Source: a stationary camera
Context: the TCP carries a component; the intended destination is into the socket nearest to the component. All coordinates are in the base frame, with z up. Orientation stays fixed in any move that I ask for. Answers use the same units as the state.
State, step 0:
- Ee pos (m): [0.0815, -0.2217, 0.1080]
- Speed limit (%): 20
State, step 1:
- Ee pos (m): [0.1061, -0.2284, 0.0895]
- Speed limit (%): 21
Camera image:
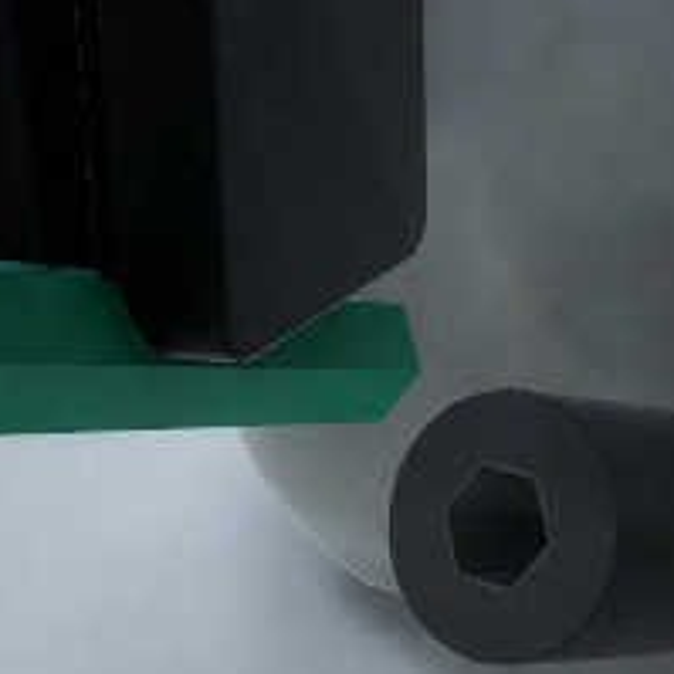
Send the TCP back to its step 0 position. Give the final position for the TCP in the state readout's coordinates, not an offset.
[0.0815, -0.2217, 0.1080]

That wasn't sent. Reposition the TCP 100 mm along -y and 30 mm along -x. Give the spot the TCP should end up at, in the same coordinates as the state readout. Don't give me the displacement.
[0.0761, -0.3284, 0.0895]
